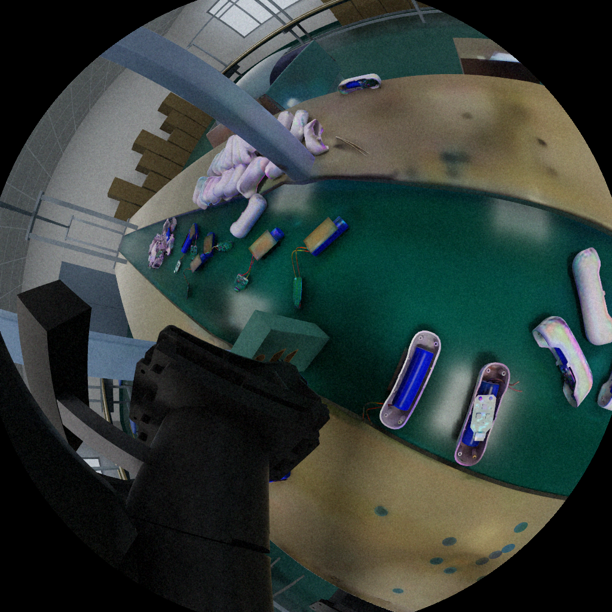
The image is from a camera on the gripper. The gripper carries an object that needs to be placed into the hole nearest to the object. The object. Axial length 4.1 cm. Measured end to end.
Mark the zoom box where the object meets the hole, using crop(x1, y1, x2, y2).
crop(210, 320, 310, 420)
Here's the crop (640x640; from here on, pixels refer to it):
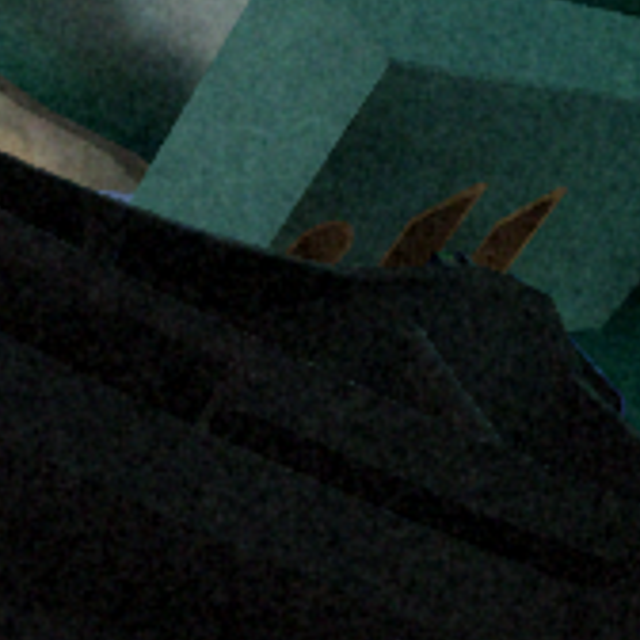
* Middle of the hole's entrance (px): [413, 252]
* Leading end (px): [429, 274]
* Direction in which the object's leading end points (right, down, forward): [-0.60, -0.51, 0.62]
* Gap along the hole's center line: 4.7 mm
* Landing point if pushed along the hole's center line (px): [413, 252]

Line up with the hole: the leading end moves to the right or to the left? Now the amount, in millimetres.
Right, 0.1 mm

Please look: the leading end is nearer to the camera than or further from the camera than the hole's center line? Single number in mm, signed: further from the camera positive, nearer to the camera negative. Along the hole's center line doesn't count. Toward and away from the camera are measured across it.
0.0

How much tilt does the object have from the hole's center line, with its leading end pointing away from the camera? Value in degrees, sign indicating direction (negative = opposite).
+5

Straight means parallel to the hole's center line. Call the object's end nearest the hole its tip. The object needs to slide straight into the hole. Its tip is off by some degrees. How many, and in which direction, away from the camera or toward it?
5 degrees, away from the camera.
